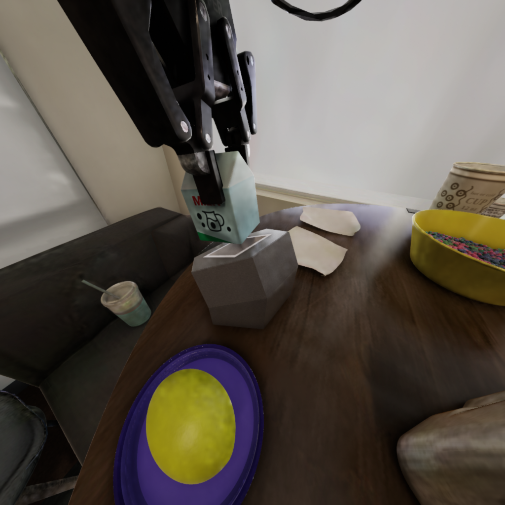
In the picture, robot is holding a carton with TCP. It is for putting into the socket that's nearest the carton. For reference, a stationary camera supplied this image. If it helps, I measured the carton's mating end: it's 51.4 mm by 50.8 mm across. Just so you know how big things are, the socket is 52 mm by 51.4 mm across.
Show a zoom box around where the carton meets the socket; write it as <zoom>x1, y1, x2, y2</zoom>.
<zoom>190, 180, 300, 290</zoom>
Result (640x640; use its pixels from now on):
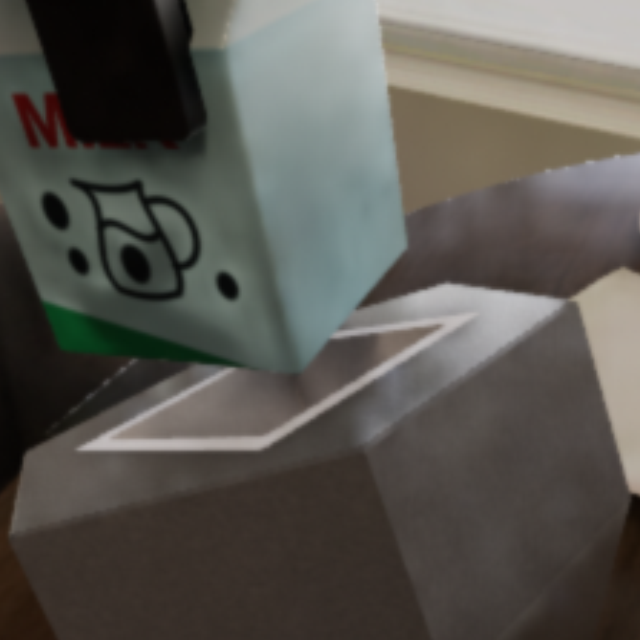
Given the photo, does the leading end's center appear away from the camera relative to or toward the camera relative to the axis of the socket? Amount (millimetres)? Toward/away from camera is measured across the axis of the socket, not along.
Can't tell exactly from this view: probably between 1 mm toward and 10 mm away. A closer look or another angle would help.
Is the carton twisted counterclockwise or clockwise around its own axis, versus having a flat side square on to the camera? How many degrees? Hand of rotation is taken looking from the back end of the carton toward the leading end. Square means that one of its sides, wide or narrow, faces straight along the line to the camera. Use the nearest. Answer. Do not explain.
Clockwise, 35.2°
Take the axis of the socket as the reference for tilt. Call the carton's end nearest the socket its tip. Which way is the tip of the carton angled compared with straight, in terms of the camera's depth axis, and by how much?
Away from the camera, 19.1°
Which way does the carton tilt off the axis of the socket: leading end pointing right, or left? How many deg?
Left, 6.2°
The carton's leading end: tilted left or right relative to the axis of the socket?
Left
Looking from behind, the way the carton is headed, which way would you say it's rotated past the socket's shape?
Counterclockwise.
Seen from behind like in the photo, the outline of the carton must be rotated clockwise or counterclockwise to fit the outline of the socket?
clockwise
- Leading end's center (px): (242, 299)
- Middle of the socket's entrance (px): (274, 382)
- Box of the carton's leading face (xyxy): [60, 238, 409, 382]
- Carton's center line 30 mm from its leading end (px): (205, 149)
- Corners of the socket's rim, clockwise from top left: (103, 441), (279, 345), (449, 322), (266, 436)
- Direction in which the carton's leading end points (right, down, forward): [0.15, 0.81, 0.57]
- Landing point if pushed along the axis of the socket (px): (273, 381)
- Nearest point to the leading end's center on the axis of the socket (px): (243, 300)
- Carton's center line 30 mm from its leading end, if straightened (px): (184, 147)
